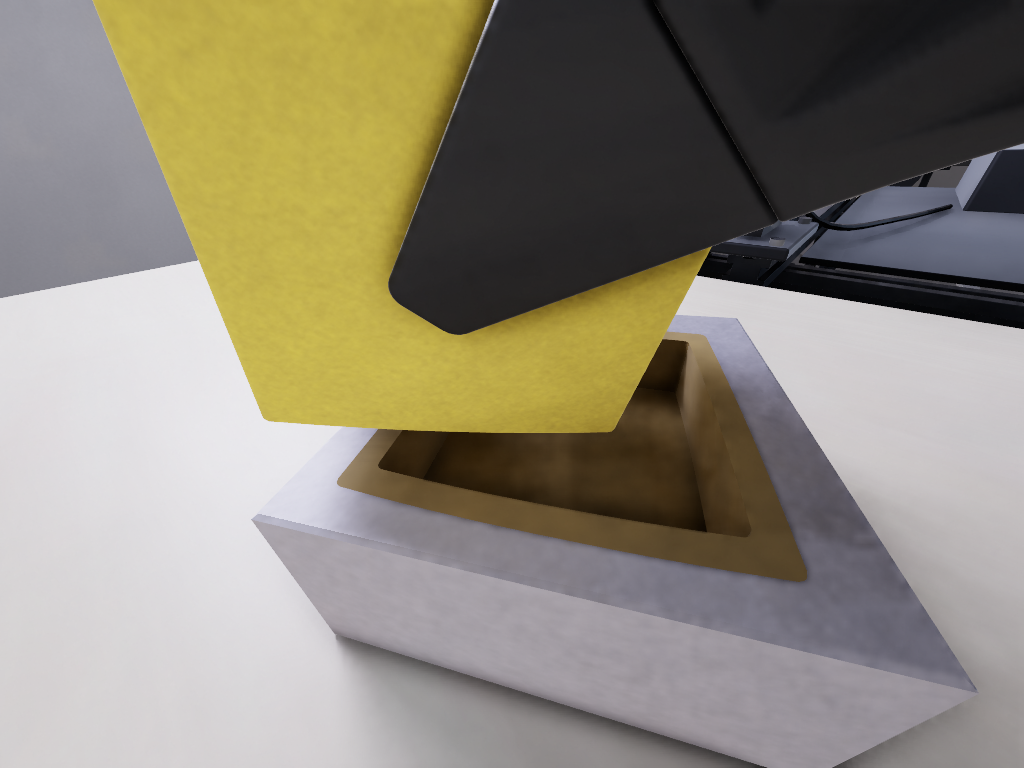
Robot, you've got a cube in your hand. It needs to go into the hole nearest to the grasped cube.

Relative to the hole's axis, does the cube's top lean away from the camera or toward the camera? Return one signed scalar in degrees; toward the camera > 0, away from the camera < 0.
8
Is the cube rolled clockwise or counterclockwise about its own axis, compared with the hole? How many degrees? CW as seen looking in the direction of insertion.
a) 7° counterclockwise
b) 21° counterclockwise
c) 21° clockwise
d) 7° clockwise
b
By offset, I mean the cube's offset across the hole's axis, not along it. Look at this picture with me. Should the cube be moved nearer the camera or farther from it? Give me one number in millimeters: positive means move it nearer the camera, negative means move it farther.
+10.3 mm
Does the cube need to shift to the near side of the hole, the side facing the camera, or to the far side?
near
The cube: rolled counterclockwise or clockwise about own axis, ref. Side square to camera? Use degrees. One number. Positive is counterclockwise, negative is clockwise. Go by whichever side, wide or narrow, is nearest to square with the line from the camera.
2
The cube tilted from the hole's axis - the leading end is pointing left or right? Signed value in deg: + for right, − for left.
-11
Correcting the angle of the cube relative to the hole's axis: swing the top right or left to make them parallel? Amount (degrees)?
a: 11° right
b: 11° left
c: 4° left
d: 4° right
b
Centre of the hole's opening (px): x=565, y=391
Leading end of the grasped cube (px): x=455, y=333
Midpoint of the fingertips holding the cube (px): x=440, y=237
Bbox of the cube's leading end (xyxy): [255, 263, 618, 438]
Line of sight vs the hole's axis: 55°
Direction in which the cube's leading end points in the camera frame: [-0.16, 0.74, 0.65]
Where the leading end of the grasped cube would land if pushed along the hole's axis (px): x=461, y=373
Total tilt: 14°
